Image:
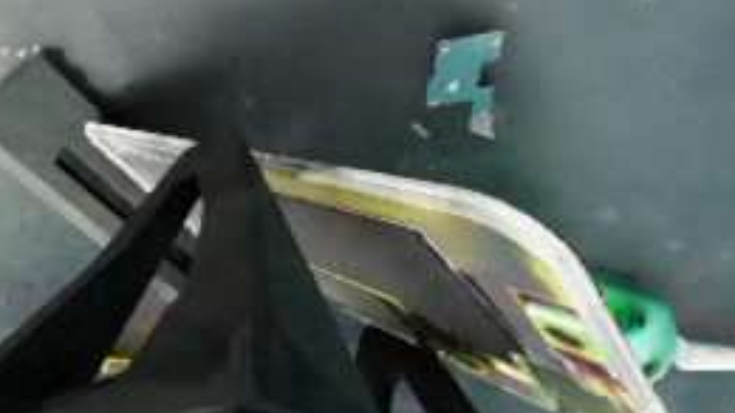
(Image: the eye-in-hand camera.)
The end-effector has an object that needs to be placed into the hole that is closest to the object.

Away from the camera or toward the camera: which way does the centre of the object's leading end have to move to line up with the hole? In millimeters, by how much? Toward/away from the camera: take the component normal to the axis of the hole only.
Toward, 3.2 mm
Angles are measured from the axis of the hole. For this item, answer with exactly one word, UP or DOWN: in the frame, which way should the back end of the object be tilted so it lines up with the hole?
UP
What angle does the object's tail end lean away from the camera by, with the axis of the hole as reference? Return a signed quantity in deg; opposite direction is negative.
-7.0
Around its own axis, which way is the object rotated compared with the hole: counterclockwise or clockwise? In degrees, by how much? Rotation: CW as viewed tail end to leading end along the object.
Counterclockwise, 0.7 degrees
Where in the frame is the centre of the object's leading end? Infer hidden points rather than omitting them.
(149, 188)
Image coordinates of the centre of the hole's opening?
(137, 221)
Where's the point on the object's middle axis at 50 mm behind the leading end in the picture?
(218, 215)
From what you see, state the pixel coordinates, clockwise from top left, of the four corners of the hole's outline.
(64, 145), (207, 271), (199, 286), (51, 160)
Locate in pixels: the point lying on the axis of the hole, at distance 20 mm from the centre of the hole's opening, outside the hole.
(167, 223)
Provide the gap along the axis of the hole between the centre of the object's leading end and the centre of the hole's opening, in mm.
2.7 mm
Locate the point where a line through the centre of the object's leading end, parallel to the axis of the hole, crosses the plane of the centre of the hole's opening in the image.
(145, 188)
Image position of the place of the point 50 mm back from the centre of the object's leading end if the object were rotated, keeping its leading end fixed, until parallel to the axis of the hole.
(235, 186)
